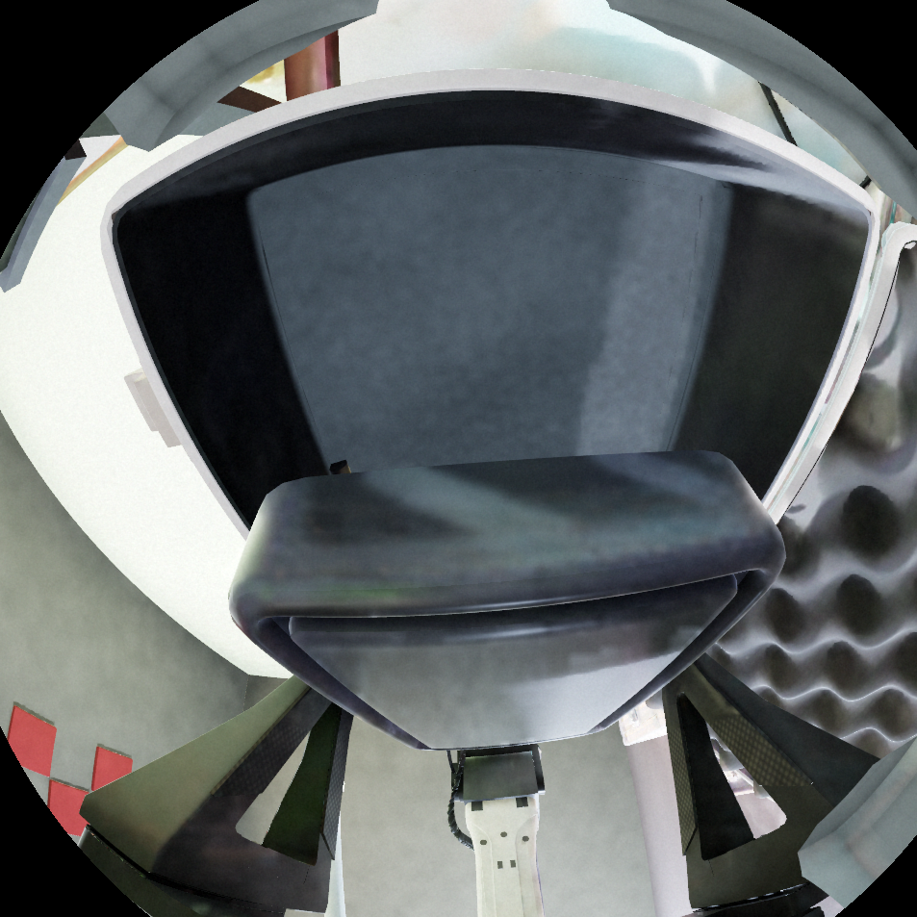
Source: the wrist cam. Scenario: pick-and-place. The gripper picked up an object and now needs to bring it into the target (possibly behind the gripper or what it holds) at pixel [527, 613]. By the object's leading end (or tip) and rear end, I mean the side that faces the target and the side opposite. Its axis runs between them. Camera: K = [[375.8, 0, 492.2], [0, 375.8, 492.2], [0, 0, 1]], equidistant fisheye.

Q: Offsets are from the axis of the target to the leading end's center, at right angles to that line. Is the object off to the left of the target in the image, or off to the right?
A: It's off to the left.
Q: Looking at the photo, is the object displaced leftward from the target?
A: Yes
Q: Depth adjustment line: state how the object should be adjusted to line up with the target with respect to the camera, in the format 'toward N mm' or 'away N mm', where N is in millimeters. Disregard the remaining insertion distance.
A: away 8.1 mm
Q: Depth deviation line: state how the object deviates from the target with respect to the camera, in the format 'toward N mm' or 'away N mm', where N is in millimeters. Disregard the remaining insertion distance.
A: toward 8.1 mm
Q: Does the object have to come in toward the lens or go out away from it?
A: out
